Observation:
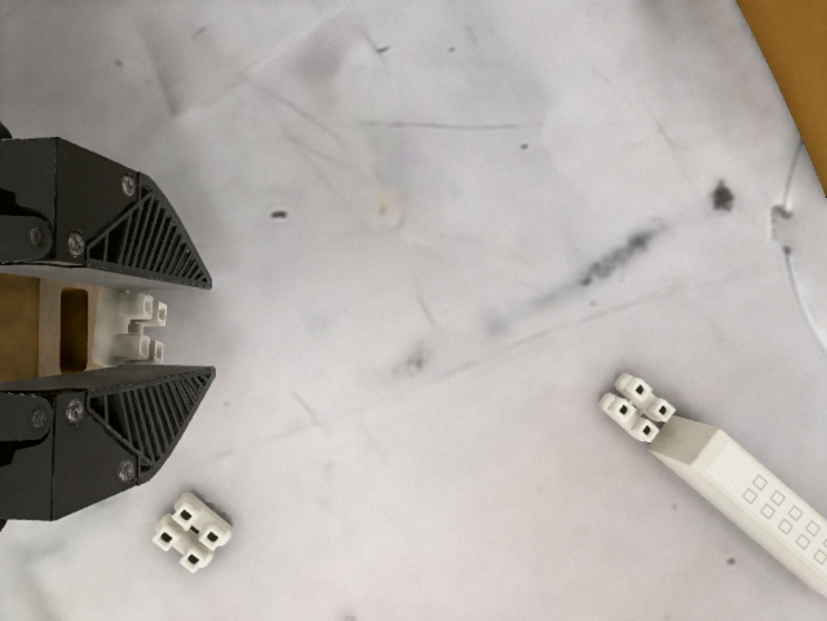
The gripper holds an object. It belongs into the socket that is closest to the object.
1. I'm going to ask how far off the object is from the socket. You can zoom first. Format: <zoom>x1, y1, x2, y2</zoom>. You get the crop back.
<zoom>0, 240, 180, 420</zoom>
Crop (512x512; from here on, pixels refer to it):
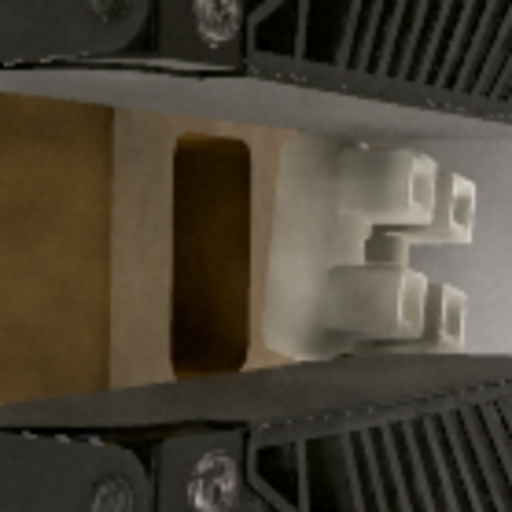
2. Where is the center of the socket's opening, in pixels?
(213,255)
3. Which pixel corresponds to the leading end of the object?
(304,254)
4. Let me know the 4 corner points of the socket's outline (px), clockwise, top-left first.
(173,129), (252,140), (248,369), (169,384)
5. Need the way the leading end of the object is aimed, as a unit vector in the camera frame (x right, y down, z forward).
[-1.00, 0.01, 0.02]
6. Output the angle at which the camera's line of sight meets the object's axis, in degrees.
64 degrees
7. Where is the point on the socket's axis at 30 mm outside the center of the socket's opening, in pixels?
(509,256)
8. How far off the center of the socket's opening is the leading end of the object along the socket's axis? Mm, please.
10.2 mm
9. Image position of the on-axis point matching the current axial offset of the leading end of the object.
(314,256)
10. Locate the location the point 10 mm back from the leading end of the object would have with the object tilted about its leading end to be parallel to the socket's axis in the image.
(404,254)
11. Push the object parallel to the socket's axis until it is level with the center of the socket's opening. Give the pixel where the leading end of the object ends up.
(201,254)
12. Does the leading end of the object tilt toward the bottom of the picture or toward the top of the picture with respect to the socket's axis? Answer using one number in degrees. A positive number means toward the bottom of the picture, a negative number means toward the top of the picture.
0
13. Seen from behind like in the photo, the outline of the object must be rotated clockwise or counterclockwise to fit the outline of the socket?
counterclockwise
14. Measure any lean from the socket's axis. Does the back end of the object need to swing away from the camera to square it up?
Yes
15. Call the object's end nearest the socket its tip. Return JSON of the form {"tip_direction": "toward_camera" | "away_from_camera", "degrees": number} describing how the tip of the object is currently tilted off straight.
{"tip_direction": "away_from_camera", "degrees": 8}
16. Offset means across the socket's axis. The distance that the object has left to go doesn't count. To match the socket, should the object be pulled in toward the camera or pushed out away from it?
Pushed out
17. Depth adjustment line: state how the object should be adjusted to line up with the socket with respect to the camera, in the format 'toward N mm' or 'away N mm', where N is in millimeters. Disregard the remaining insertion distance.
away 3.1 mm
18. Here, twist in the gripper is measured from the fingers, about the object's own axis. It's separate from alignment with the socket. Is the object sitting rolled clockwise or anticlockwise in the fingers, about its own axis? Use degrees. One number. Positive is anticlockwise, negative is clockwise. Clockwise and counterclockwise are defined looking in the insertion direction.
-11
